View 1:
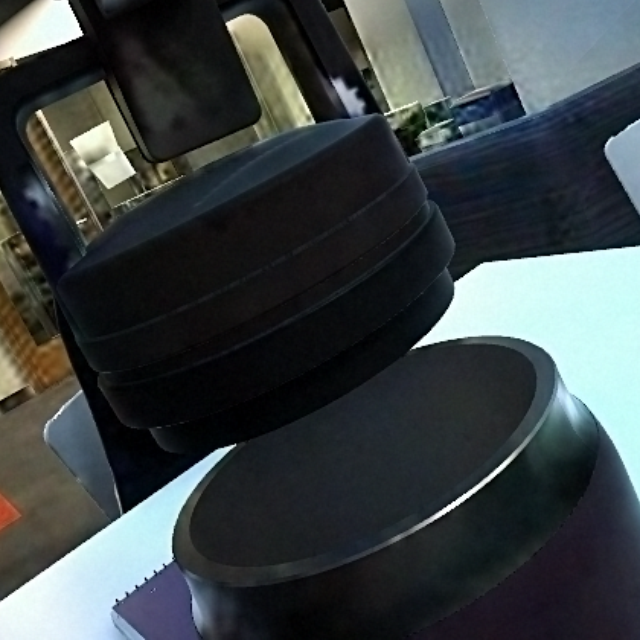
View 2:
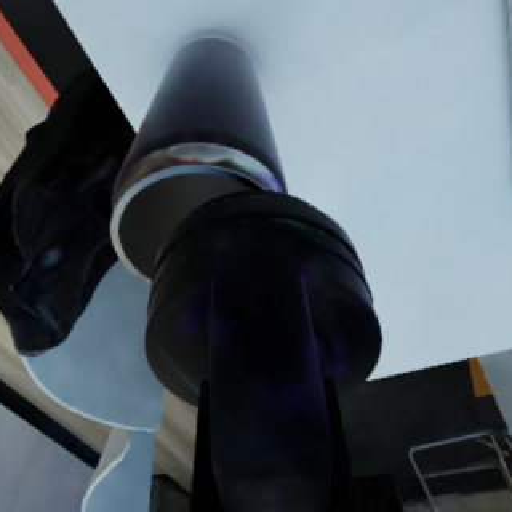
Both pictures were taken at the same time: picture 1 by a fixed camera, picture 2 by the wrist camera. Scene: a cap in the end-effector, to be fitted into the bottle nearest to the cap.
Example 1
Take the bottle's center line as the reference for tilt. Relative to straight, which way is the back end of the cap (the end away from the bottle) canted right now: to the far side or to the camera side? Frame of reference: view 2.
Camera side

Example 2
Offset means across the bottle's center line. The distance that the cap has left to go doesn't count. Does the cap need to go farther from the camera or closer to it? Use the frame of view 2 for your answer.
Farther from the camera, by 1 mm.
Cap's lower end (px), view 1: [304, 352]
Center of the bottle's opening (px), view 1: [360, 438]
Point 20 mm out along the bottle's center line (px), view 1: [314, 346]
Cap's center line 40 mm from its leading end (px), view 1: [213, 183]
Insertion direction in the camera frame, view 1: [0.41, 0.88, 0.22]
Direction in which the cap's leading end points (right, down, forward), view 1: [0.44, 0.87, 0.23]
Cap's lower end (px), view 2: [254, 260]
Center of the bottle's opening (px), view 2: [198, 238]
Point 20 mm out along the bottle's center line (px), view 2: [195, 276]
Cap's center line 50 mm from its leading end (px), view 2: [265, 400]
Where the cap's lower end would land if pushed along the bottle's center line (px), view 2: [252, 236]
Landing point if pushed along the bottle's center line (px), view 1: [331, 406]
